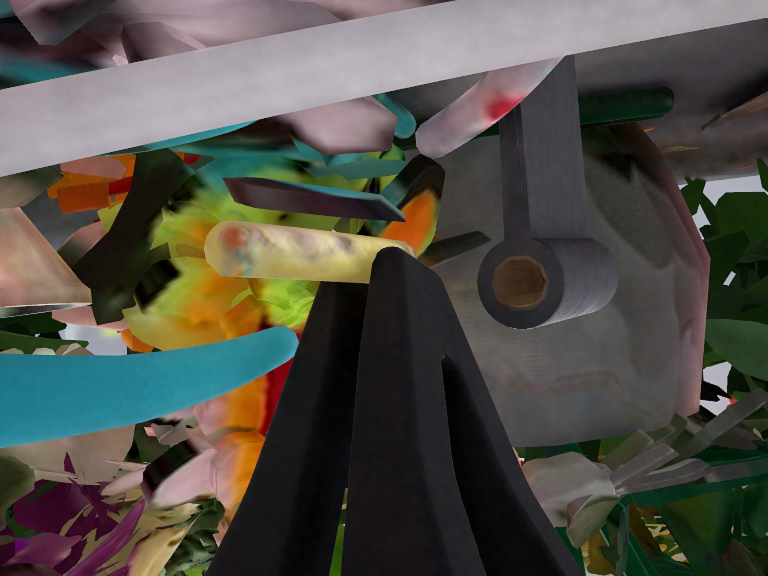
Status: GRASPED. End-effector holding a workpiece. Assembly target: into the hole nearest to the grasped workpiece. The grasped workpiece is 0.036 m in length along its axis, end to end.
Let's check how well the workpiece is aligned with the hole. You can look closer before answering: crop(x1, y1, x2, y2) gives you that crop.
crop(240, 80, 680, 520)
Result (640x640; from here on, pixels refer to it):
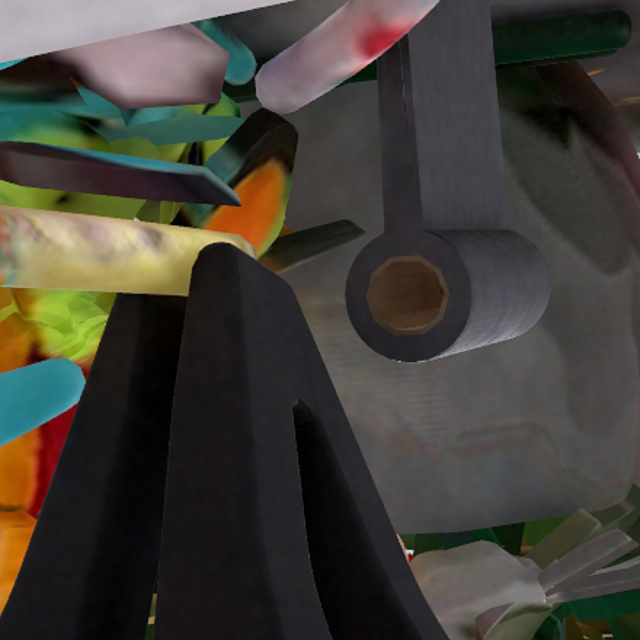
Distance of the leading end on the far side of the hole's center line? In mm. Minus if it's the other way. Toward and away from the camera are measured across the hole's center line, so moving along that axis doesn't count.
12
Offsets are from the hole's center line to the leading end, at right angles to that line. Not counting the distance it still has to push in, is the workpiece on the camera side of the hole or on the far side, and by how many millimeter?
On the far side, 12 mm.
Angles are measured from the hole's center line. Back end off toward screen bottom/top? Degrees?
Toward screen top, 5°
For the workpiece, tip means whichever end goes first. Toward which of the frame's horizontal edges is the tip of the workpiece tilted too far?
Toward the bottom edge
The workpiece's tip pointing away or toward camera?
toward
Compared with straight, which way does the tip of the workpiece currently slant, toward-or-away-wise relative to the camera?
Toward the camera
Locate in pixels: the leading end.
[242, 267]
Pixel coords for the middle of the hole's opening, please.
[406, 295]
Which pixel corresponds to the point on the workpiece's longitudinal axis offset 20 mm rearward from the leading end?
[106, 256]
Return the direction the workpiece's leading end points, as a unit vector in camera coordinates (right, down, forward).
[0.60, 0.03, 0.80]
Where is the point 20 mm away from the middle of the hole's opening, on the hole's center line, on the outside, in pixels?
[327, 306]
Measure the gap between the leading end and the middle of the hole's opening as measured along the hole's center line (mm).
13
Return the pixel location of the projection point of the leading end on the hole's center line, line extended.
[359, 301]
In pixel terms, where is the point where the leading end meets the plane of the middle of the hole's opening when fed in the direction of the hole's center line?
[297, 264]
